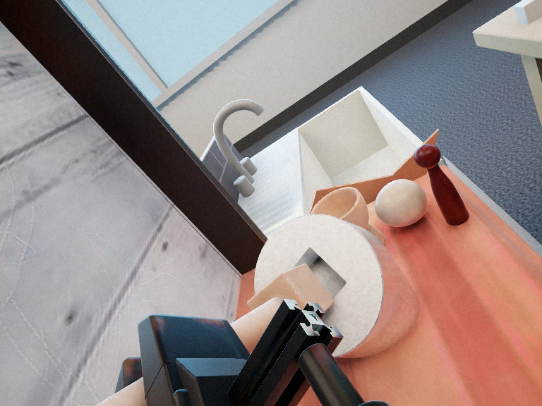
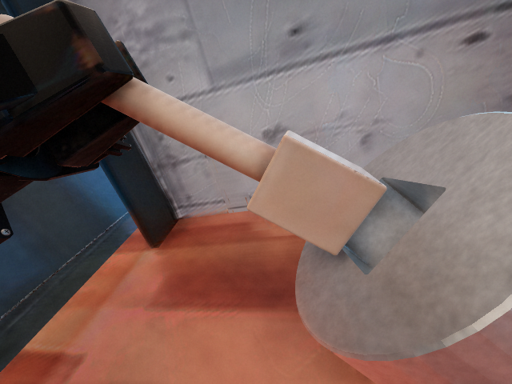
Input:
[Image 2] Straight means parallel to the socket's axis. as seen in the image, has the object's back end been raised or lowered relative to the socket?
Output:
it's been lowered.
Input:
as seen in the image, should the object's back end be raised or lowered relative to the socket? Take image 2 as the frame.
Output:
it should be raised.
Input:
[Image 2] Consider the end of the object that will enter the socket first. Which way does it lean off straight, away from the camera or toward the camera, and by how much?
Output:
Toward the camera, 3°
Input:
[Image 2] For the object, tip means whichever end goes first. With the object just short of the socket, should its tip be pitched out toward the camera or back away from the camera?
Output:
Back away from the camera
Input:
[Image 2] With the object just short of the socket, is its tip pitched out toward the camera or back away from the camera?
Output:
Out toward the camera
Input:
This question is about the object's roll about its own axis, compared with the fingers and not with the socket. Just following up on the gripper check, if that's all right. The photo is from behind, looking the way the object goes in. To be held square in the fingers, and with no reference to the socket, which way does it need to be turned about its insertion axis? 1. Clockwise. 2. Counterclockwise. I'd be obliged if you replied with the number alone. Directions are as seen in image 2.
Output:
2
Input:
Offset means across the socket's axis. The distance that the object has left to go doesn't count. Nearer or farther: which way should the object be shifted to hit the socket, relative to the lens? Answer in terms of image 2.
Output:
Nearer
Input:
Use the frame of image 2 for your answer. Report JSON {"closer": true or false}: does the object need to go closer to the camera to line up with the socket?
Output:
{"closer": true}
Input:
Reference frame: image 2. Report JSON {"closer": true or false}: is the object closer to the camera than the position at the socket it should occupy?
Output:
{"closer": false}
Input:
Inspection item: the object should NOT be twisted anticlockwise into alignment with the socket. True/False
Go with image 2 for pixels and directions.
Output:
False
